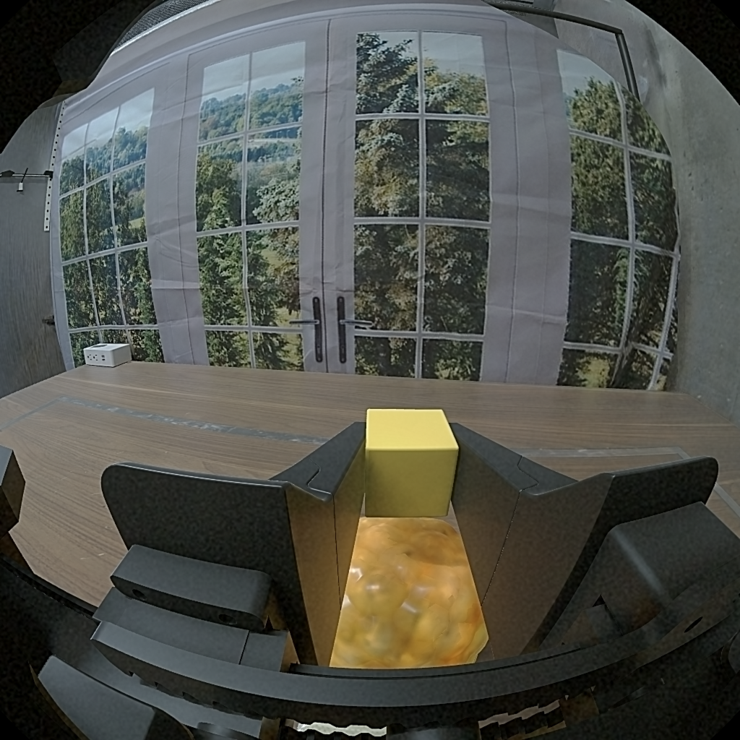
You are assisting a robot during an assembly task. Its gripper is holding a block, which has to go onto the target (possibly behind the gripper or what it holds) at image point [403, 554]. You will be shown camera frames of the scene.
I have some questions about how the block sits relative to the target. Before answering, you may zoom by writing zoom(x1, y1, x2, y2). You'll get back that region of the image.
zoom(290, 410, 510, 630)
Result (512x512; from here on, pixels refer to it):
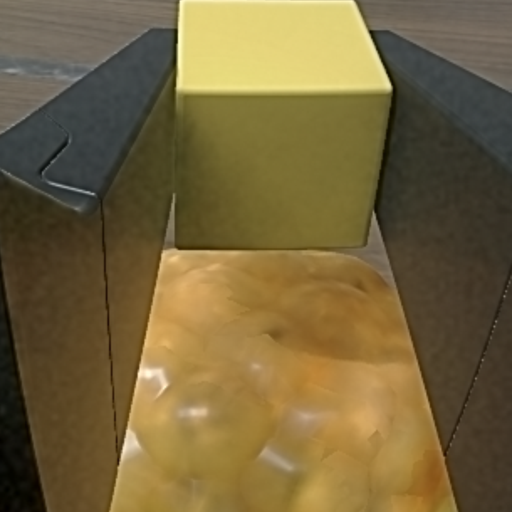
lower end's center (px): (265, 193)
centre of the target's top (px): (264, 336)
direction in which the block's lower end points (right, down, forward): [-0.01, 0.95, 0.31]
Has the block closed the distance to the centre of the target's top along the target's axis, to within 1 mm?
no
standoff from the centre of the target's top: 22 mm
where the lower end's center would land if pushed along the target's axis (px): (257, 305)
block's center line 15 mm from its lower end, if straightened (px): (270, 102)
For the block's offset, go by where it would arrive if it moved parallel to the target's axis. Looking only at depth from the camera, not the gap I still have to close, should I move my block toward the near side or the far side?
Toward the near side.
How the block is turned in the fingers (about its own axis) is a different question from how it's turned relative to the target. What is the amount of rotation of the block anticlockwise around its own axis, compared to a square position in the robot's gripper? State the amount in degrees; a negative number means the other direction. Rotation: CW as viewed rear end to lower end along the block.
+1
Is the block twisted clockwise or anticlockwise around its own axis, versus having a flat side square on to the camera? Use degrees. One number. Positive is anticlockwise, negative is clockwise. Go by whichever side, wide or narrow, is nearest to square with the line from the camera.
+7
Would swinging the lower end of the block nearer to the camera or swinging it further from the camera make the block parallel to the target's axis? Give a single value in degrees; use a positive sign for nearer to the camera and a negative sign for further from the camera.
+1
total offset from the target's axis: 7 mm
